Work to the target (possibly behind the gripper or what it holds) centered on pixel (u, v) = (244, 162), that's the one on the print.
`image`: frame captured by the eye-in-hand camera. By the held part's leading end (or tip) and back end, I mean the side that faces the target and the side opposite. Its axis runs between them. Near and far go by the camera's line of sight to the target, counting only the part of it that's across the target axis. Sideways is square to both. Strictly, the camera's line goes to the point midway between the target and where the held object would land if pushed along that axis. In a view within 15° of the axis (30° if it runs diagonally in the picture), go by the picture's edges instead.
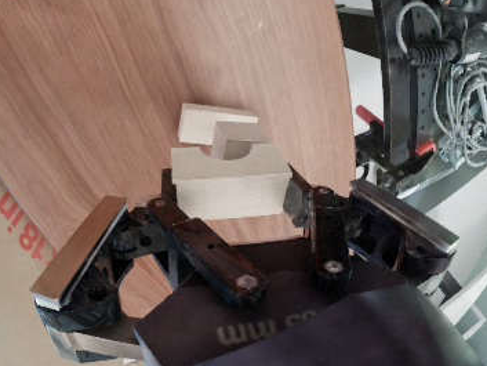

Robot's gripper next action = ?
Tilt the held part's back end 5° to the right and 3° nearer to the camera, pivoting on its leading end. Roll it 6° clockwise, as seen from its back end. Shift the held part 12.4 mm to the right and 7.3 mm further from the camera. Then slide it straight on.
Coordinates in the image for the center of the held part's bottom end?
(223, 166)
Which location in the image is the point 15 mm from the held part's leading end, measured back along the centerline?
(228, 182)
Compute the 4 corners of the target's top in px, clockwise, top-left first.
(225, 139), (272, 140), (261, 182), (218, 183)
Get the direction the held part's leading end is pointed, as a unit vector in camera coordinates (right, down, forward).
[-0.06, -0.51, 0.86]
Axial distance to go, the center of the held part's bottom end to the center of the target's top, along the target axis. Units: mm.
3.5 mm
